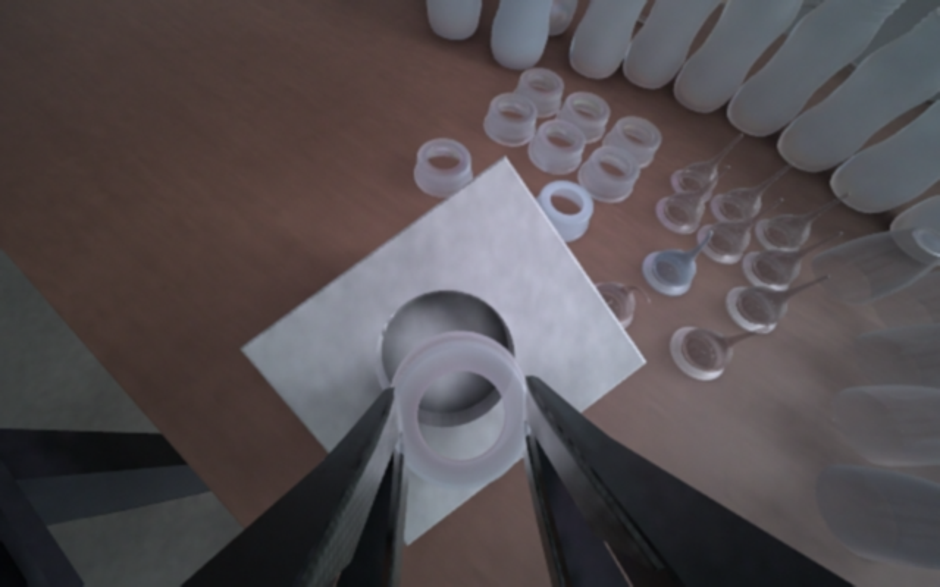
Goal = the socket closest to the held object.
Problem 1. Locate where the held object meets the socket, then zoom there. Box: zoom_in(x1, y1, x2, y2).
zoom_in(240, 190, 590, 540)
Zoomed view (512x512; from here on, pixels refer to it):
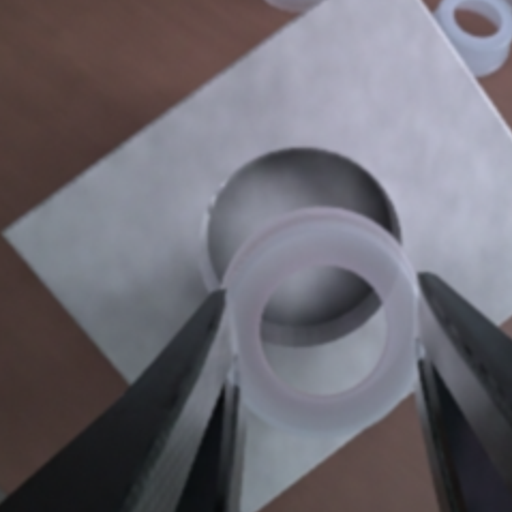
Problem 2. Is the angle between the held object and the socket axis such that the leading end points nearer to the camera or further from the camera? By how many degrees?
Further, 8 degrees
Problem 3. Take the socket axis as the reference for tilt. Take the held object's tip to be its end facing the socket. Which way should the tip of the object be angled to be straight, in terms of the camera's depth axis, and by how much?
Toward the camera, 8°
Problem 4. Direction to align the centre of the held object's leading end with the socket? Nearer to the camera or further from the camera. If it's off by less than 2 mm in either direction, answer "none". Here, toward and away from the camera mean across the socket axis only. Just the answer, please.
Nearer
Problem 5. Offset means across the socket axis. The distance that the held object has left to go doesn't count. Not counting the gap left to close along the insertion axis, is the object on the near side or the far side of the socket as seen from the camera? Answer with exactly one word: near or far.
far
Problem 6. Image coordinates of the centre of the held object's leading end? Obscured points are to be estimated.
[321, 307]
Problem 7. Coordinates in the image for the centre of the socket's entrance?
[302, 248]
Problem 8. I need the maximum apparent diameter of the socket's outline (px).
204 px
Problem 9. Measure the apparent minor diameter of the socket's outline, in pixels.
198 px
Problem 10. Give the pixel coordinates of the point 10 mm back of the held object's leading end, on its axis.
[322, 319]
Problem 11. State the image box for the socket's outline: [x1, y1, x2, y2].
[198, 147, 401, 347]
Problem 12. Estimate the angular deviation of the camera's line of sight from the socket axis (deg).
15 degrees
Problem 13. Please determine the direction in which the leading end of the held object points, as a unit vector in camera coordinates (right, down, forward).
[-0.06, 0.08, 0.99]
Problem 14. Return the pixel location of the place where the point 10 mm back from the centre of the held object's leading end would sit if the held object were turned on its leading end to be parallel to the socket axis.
[323, 326]
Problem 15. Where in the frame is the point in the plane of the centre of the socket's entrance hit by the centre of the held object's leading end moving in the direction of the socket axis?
[319, 299]
